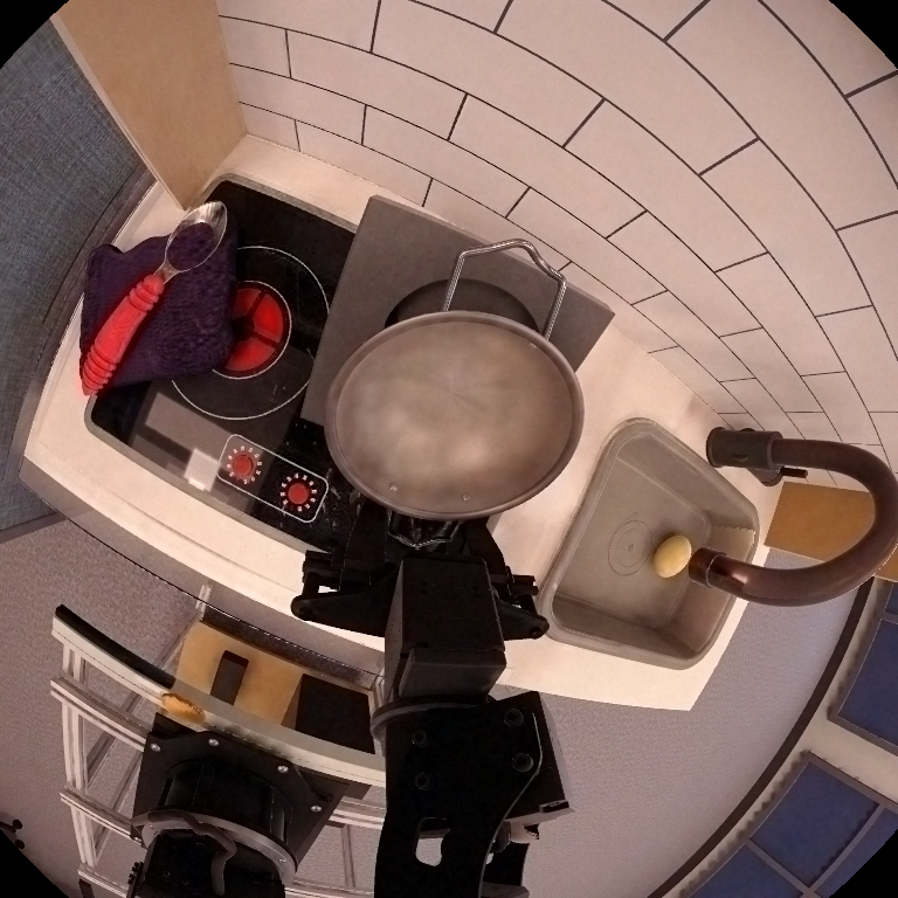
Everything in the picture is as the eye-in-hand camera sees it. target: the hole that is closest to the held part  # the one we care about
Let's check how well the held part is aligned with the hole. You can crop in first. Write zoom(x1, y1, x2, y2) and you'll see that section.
zoom(300, 160, 650, 510)
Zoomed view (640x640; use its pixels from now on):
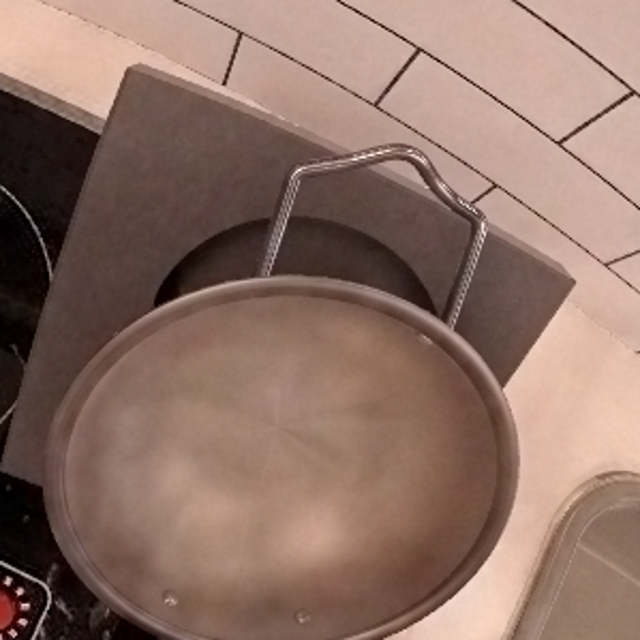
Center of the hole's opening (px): (292, 361)
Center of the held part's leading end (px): (277, 424)
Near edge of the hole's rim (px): (302, 216)
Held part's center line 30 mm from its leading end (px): (284, 504)
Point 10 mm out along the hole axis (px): (291, 380)
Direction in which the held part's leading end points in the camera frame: [-0.04, -0.65, 0.76]
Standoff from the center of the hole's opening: 20.0 mm
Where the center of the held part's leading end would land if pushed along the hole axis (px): (280, 384)
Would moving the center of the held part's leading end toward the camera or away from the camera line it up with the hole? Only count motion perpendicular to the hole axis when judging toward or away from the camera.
Toward
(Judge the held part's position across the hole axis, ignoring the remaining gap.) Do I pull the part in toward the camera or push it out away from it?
Pull it in toward the camera, 6.7 mm.
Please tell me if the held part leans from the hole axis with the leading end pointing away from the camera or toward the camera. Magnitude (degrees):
Toward, 0.5 degrees
